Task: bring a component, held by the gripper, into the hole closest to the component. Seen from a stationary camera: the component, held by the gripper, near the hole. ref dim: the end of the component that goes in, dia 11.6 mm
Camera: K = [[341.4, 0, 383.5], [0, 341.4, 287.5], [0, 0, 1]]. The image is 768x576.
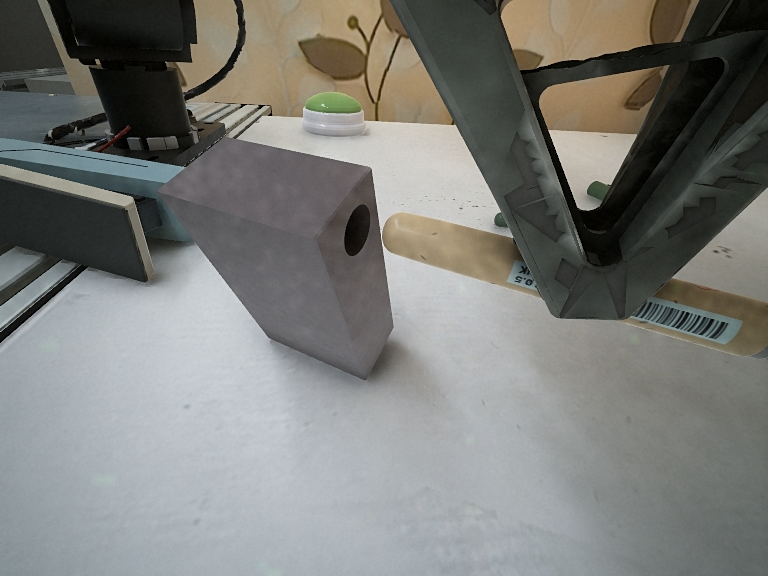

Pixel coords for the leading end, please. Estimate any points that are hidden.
x=384, y=229
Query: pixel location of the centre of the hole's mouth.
x=358, y=230
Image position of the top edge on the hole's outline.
x=364, y=204
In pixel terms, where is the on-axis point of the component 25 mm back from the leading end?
x=485, y=256
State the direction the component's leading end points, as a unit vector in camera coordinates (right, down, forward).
[-0.95, -0.28, 0.15]
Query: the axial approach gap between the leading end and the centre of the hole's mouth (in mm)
4.3
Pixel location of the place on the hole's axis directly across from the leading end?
x=374, y=235
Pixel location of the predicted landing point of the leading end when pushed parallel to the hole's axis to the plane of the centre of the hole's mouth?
x=368, y=225
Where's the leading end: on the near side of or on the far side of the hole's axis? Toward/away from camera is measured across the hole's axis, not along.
far side
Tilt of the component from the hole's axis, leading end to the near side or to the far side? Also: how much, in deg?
10 deg to the near side
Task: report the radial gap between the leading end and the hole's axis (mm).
5.3
